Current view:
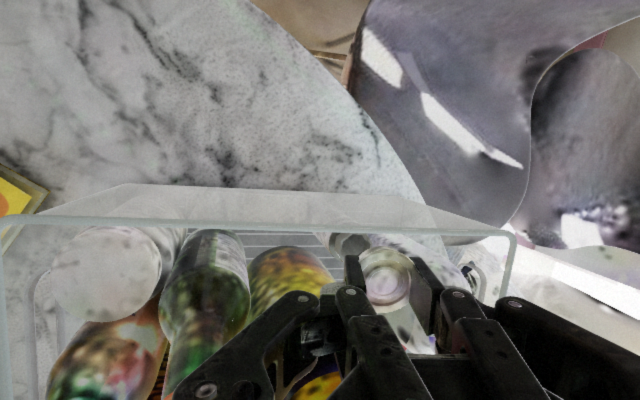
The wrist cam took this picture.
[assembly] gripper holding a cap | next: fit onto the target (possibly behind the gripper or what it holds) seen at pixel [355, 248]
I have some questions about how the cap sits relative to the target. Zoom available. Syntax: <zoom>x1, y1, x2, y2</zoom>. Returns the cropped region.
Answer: <zoom>290, 180, 420, 310</zoom>
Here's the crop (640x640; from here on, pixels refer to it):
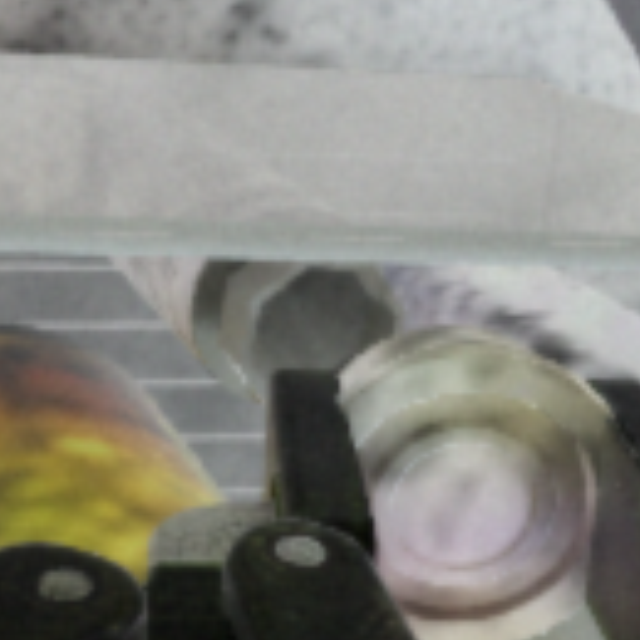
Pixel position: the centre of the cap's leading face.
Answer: (441, 442)
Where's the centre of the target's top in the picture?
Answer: (323, 339)
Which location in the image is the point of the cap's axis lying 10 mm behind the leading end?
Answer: (458, 494)
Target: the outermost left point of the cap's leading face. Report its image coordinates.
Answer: (308, 437)
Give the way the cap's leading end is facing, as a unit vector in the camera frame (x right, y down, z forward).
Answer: [0.00, -0.32, 0.95]
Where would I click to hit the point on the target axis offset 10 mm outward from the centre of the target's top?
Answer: (354, 366)
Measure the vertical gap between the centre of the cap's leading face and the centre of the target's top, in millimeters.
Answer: 35.6 mm
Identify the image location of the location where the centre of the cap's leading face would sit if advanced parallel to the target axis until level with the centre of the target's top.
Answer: (319, 333)
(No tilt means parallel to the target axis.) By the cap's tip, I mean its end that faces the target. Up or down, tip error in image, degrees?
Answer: Up 8°
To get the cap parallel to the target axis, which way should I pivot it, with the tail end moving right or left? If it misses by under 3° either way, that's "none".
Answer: Right
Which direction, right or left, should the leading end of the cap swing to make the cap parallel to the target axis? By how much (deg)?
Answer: Left, 15°
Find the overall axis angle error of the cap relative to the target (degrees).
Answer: 17°
